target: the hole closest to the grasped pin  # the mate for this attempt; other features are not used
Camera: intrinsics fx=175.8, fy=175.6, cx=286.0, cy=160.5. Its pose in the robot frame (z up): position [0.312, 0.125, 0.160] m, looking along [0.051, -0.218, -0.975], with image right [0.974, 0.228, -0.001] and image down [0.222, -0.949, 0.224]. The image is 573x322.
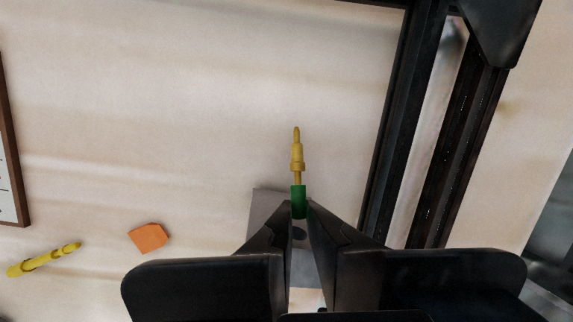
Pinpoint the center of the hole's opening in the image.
x=296, y=232
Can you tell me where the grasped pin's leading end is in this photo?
x=298, y=217
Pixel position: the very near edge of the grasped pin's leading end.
x=297, y=219
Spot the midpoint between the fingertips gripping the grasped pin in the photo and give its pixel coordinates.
x=298, y=209
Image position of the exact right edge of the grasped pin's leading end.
x=306, y=217
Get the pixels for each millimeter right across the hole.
1.6
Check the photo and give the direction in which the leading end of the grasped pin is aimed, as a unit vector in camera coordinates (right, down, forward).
[0.02, 1.00, -0.07]
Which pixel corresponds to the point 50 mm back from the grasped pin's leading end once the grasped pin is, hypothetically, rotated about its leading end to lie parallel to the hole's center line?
x=321, y=136
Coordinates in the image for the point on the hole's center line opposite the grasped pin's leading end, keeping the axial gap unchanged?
x=301, y=216
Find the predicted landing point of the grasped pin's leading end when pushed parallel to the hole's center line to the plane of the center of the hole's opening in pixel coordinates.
x=294, y=234
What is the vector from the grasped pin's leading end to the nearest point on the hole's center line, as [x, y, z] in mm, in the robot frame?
[1.8, 0.0, -2.2]
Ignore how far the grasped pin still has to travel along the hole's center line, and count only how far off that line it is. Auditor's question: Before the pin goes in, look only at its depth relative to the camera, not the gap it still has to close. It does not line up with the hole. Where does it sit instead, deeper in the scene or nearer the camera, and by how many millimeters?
Nearer the camera, 3 mm
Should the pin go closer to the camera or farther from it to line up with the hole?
Farther
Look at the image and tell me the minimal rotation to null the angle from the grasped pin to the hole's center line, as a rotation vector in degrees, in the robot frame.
[17, 0, -14]
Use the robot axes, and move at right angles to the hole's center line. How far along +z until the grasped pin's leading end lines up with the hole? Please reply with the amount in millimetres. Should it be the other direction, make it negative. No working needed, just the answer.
-2
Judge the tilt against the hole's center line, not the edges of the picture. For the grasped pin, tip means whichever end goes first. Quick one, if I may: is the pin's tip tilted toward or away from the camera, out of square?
Toward
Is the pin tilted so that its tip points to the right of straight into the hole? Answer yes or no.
yes
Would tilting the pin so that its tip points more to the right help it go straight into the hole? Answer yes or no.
no
